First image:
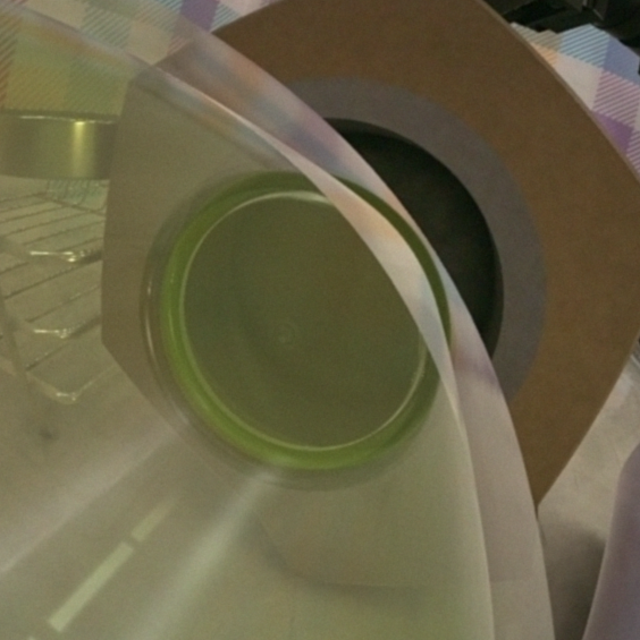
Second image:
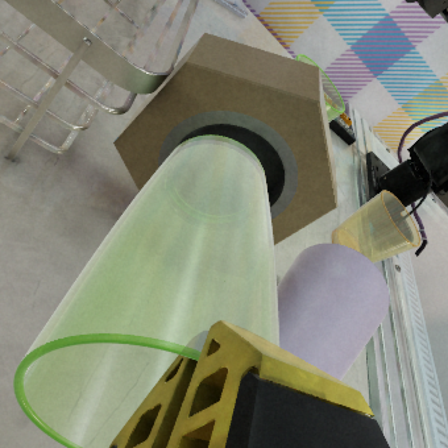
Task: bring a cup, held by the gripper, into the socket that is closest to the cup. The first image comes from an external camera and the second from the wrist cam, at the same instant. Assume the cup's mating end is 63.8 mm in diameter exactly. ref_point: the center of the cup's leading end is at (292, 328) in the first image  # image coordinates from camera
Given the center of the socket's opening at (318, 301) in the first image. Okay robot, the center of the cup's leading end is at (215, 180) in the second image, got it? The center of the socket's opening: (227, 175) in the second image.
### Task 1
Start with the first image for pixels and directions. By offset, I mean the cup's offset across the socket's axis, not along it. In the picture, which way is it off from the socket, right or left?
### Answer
left
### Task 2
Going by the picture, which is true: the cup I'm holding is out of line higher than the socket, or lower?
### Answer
lower
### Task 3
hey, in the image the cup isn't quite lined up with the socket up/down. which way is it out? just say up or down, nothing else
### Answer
down
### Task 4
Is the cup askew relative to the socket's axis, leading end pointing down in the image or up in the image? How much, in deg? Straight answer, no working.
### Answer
4° down
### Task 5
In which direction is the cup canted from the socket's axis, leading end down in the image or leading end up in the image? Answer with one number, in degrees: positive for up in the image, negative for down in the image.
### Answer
-4
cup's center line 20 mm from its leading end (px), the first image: (238, 367)
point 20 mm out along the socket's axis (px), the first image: (270, 341)
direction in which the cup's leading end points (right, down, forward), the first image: [0.21, -0.23, 0.95]
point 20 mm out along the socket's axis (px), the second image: (221, 197)
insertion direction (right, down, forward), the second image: [0.14, -0.65, 0.75]
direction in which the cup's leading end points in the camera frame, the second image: [0.11, -0.61, 0.79]
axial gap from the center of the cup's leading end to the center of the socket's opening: 1.8 mm
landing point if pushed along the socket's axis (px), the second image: (216, 178)
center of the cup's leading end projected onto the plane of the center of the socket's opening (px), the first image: (296, 325)
